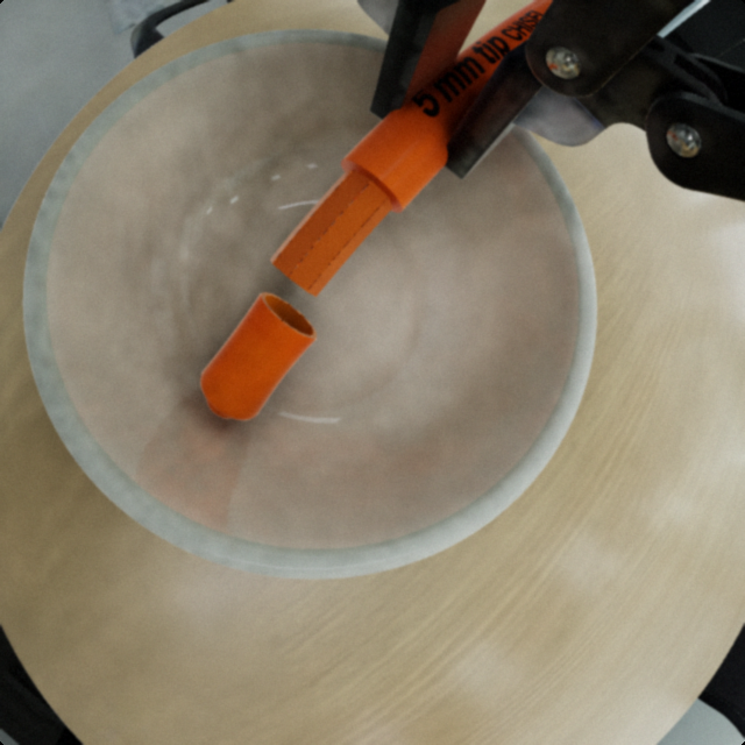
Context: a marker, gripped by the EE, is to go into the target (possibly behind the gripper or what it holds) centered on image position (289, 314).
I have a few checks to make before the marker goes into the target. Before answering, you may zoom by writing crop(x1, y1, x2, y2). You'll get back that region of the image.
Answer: crop(140, 120, 430, 410)
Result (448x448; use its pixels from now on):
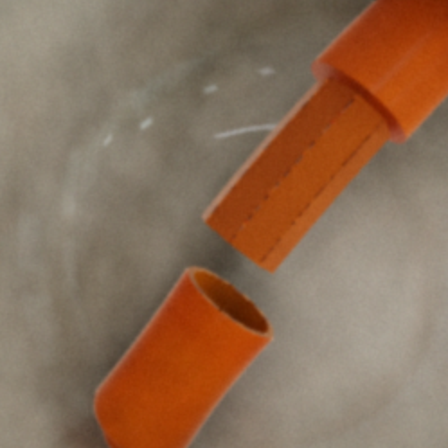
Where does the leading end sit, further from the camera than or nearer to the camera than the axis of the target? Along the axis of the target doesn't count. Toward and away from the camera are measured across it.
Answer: nearer
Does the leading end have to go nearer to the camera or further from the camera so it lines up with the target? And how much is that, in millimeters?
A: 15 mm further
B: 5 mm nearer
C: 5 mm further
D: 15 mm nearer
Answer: C
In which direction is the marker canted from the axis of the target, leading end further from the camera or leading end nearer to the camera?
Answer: nearer
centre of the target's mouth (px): (231, 301)
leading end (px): (236, 244)
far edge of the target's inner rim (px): (238, 291)
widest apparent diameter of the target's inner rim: 94 px
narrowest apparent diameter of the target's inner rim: 25 px
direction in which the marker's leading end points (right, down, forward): [-0.64, 0.75, 0.14]
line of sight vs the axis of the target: 75°
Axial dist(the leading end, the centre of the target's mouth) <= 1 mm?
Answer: no
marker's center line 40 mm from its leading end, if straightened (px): (422, 39)
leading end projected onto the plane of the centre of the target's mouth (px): (201, 288)
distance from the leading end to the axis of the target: 7 mm
